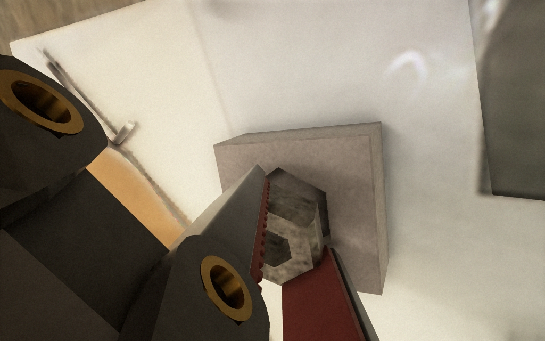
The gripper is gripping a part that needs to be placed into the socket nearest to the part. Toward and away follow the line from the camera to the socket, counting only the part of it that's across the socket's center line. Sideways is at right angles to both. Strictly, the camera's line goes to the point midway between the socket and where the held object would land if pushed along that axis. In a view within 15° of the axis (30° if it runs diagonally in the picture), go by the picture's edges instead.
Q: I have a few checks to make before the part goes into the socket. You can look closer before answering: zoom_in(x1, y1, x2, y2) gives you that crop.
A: zoom_in(190, 110, 350, 270)
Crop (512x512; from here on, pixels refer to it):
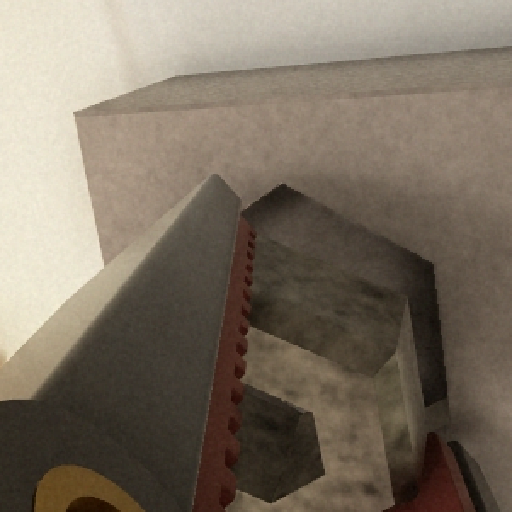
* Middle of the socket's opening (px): [304, 337]
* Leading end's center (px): [288, 361]
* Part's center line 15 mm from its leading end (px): [258, 441]
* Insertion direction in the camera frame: [0.43, -0.29, 0.85]
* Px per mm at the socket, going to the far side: 6.6
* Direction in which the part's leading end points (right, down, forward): [0.23, -0.39, 0.89]
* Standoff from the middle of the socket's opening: 8 mm
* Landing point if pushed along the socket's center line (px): [315, 333]
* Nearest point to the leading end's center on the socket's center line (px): [277, 365]
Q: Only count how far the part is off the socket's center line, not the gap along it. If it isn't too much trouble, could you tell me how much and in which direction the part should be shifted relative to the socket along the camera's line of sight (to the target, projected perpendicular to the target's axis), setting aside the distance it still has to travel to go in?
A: 2 mm away from the camera
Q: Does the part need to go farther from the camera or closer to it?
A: Farther from the camera, by 2 mm.
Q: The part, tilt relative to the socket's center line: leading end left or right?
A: Left
